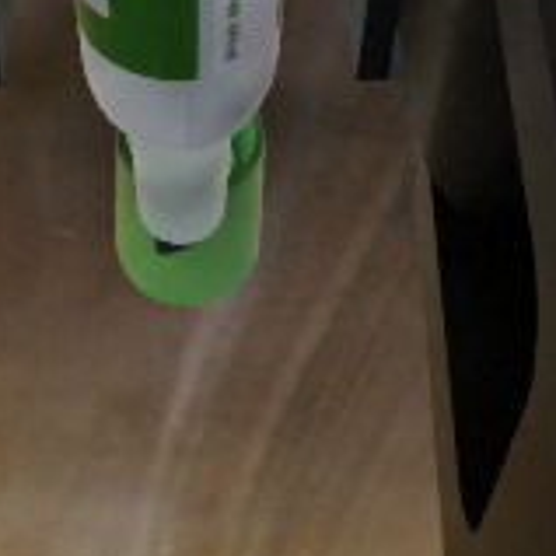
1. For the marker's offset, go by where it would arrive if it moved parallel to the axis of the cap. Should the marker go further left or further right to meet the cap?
right

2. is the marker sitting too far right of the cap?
no

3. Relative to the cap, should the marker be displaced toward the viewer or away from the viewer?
Away from the viewer

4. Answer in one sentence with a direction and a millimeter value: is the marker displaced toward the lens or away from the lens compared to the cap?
It is displaced 14.6 mm toward the lens.

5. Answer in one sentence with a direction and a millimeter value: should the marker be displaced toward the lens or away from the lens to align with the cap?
It should be displaced 14.6 mm away from the lens.

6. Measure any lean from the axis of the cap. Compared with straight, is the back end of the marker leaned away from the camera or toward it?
Away from the camera

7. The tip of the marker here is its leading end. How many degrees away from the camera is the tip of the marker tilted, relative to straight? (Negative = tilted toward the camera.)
-4°
